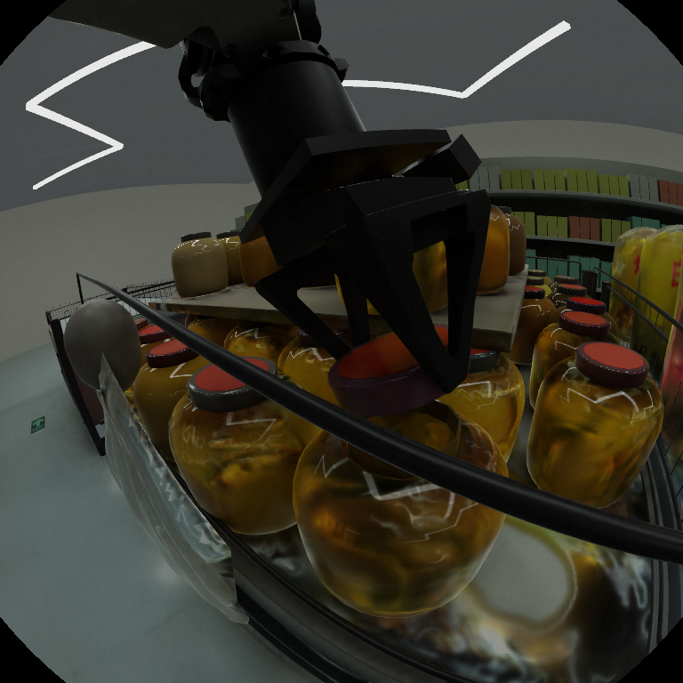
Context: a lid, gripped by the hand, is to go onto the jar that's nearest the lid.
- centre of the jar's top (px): [402, 421]
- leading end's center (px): [401, 375]
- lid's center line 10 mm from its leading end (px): [396, 358]
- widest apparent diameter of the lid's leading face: 140 px
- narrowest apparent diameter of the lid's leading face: 58 px
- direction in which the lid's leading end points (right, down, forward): [0.34, 0.91, 0.23]
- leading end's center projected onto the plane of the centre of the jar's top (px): [401, 413]
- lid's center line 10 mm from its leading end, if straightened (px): [401, 357]
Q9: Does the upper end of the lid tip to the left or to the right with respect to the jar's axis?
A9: left
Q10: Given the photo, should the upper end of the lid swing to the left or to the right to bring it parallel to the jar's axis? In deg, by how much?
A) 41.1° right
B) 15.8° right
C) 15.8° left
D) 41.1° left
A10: B
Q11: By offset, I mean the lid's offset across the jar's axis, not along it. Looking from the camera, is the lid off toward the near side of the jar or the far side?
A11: Far side
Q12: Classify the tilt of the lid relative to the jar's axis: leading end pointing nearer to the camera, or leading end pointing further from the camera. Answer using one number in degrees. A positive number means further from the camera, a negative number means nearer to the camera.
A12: -1.4
